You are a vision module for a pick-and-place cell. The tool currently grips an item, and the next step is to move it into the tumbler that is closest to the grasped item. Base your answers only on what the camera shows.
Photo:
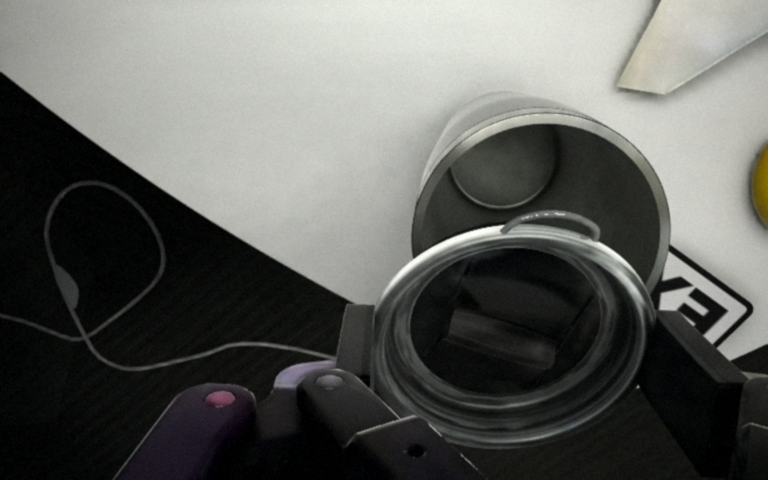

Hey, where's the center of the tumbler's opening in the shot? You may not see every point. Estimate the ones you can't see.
x=538, y=241
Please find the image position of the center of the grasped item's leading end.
x=503, y=323
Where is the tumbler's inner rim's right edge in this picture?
x=658, y=208
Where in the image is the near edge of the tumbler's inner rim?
x=507, y=128
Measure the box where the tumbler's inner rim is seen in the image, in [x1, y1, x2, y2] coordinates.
[421, 123, 659, 346]
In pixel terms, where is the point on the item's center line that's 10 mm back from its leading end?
x=509, y=349
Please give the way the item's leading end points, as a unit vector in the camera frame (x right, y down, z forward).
[0.02, -0.54, 0.84]
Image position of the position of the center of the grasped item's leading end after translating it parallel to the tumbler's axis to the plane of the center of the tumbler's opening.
x=498, y=296
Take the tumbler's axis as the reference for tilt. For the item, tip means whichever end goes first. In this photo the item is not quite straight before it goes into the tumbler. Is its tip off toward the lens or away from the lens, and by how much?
Toward the lens, 16°
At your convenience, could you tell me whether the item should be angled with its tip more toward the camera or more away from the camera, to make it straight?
Away
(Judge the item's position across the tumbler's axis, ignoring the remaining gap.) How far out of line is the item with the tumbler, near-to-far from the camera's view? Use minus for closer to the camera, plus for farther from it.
+13.2 mm
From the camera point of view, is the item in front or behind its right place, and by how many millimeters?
Behind, 13.2 mm
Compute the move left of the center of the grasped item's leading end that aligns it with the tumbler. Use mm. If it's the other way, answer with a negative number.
-14.8
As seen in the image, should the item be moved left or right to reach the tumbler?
Right
